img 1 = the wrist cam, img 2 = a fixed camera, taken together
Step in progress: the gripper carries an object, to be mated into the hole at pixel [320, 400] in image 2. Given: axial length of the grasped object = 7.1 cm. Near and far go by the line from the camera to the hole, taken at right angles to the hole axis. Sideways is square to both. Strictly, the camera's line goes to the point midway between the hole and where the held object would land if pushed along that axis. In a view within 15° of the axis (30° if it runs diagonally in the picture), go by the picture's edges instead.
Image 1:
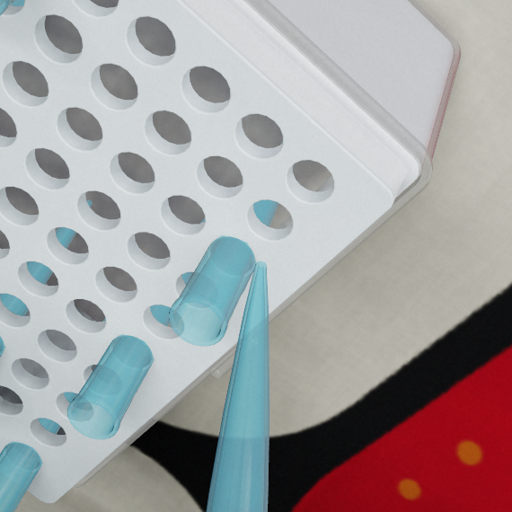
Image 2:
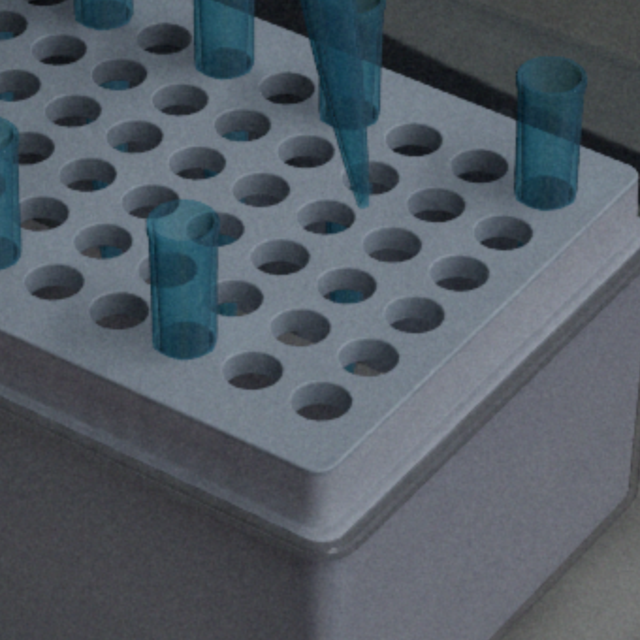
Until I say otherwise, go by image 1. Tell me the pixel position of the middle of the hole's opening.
(309, 182)
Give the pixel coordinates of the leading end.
(260, 265)
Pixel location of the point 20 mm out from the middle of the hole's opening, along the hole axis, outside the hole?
(277, 250)
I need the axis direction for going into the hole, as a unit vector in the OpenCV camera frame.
[0.21, -0.61, 0.76]
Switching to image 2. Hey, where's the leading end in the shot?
(363, 203)
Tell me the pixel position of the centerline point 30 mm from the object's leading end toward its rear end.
(333, 33)
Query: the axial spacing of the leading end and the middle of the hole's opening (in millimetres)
31.0 mm
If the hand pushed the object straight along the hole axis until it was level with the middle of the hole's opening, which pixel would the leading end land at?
(359, 402)
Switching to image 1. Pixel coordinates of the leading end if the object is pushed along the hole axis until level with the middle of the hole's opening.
(314, 155)
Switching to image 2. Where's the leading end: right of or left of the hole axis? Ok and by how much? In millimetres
right, 4.9 mm
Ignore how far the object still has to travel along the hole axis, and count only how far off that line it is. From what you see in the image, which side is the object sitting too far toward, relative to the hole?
The right
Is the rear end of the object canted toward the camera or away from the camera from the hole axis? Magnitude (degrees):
toward, 12 degrees
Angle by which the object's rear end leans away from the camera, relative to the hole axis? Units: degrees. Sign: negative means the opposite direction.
-12
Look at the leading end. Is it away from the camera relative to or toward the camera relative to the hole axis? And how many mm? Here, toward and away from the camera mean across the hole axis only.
toward, 0.3 mm
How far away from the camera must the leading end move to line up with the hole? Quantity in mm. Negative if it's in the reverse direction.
+0.3
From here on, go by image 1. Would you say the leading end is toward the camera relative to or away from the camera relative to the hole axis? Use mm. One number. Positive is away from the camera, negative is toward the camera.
-4.7
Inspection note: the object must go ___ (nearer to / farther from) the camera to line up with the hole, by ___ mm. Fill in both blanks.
Farther from, 4.7 mm
